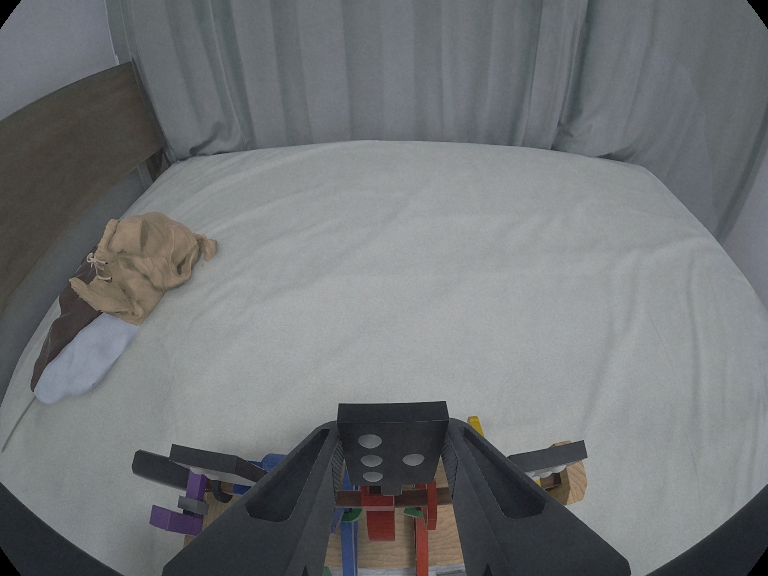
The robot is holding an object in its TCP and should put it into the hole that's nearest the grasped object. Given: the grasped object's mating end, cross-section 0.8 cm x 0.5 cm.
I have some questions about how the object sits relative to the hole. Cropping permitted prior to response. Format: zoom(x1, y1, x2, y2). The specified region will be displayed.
zoom(340, 440, 440, 540)
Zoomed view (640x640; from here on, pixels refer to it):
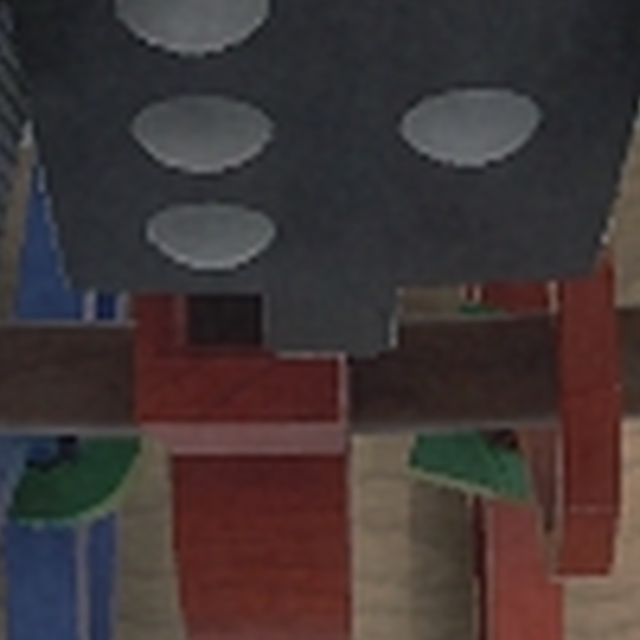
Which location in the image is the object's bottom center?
(327, 334)
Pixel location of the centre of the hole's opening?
(237, 302)
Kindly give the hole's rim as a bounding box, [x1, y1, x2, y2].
[164, 253, 312, 350]
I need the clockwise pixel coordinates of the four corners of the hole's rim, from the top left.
(165, 255), (310, 253), (312, 349), (164, 350)
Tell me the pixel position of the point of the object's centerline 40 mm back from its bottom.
(335, 27)
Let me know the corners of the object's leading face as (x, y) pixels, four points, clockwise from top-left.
(271, 308), (381, 305), (384, 360), (272, 363)
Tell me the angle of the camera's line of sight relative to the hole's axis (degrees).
10°
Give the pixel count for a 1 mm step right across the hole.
14.6
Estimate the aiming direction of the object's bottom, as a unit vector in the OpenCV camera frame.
[0.01, 0.86, 0.51]
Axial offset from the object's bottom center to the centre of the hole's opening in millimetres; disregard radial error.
Unclear from nearly end-on: about 6 to 22 mm. A side view would help.
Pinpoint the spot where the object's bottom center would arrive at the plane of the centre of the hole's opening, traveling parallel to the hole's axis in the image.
(330, 355)
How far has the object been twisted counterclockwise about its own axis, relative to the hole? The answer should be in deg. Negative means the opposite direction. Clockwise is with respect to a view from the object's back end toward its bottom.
+1
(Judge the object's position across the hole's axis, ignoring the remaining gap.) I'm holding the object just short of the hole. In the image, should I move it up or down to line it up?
up
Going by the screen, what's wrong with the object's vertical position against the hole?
It's low
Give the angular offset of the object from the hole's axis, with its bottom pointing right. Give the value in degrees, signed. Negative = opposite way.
-2
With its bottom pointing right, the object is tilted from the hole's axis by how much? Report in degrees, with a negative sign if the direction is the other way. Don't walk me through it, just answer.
-2
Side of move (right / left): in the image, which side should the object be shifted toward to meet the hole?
Left
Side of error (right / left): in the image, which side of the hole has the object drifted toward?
Right
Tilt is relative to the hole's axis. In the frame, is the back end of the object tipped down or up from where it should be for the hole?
up
